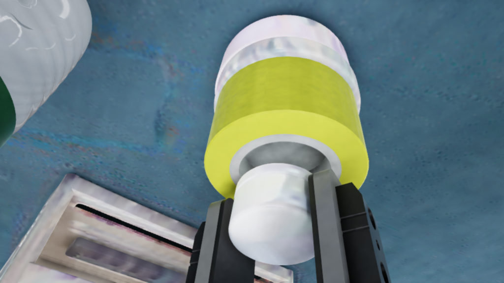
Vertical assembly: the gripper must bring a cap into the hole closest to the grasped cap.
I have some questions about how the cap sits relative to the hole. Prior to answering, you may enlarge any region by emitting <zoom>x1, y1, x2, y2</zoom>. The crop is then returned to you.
<zoom>180, 90, 370, 280</zoom>
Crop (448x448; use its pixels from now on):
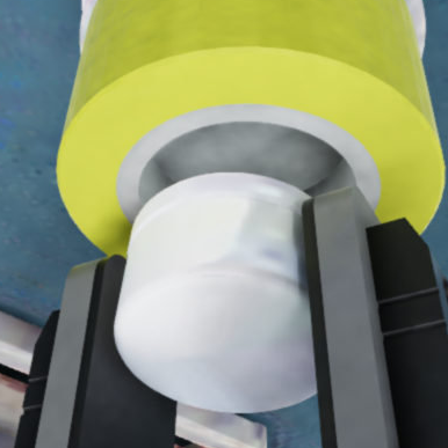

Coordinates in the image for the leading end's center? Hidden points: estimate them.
(234, 243)

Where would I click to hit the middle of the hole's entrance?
(246, 195)

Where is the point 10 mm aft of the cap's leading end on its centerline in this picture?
(231, 297)

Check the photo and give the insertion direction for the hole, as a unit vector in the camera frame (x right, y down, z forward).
[0.07, -0.71, 0.70]

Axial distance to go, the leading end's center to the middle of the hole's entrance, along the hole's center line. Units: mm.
5.4 mm

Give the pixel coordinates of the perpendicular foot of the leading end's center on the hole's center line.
(245, 225)

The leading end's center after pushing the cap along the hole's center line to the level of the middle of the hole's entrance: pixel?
(234, 214)

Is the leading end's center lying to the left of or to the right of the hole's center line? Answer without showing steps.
Left

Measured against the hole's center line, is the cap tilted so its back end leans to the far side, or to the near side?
Near side

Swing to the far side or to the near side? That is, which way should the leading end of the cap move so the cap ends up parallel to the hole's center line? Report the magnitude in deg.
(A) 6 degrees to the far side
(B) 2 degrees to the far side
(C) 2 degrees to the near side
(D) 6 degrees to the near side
D

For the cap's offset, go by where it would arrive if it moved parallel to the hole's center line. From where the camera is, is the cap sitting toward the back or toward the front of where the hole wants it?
back
